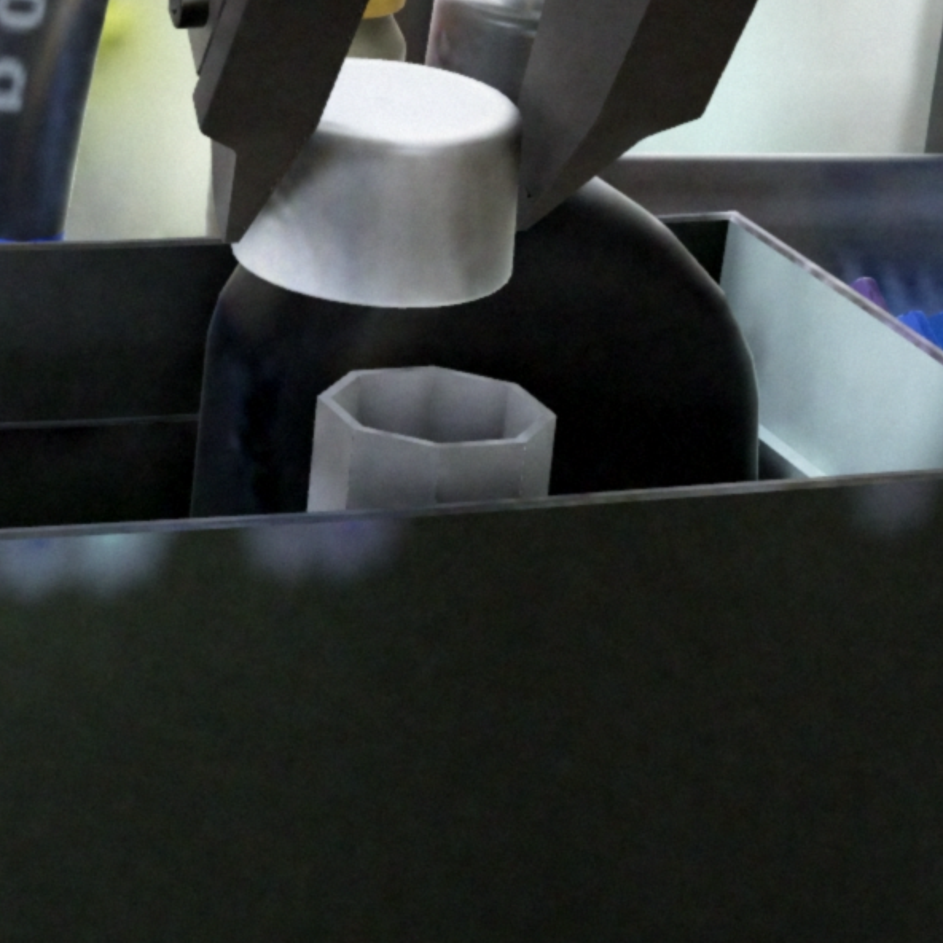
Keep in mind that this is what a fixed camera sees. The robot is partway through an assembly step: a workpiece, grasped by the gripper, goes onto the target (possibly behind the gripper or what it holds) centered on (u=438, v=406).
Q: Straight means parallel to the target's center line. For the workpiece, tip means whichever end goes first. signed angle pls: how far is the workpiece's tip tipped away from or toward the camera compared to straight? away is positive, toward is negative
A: +2°

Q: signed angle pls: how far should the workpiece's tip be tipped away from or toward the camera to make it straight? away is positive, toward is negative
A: -2°

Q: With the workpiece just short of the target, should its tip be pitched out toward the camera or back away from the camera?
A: Out toward the camera

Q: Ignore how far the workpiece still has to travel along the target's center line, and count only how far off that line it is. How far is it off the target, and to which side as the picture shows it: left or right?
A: 9 mm to the left

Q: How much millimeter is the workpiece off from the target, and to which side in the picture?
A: 9 mm to the left
